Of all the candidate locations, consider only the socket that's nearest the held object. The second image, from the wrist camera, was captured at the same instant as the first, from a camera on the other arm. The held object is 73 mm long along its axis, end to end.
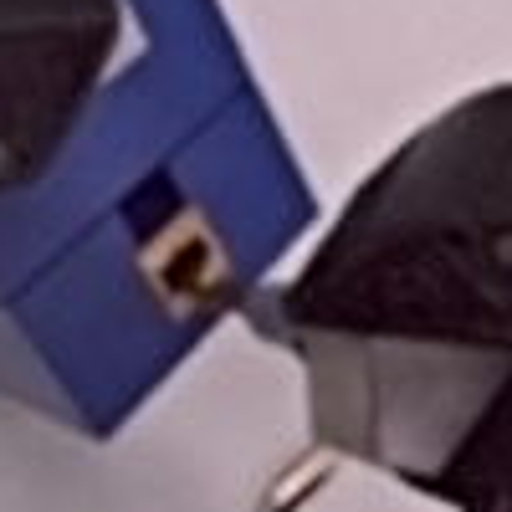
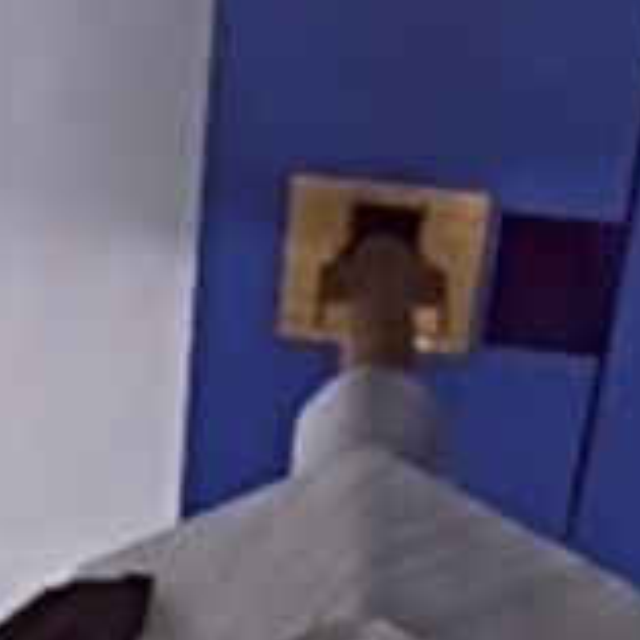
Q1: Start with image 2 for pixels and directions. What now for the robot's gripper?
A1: Tilt the held object's back end 4° away from the camera, pivoting on its leading end. Move the held object 4.0 mm away from the camera. Then guide it straight in.
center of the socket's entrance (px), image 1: [186, 264]
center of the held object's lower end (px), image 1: [182, 278]
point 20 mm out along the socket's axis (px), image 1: [250, 278]
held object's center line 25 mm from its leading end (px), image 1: [259, 306]
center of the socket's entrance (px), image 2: [381, 268]
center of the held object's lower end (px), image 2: [384, 248]
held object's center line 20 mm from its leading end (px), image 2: [378, 375]
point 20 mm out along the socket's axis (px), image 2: [378, 408]
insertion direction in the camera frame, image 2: [0.08, -0.46, 0.88]
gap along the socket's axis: 2.7 mm
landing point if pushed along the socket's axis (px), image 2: [384, 231]
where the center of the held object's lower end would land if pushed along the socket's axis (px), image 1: [174, 276]
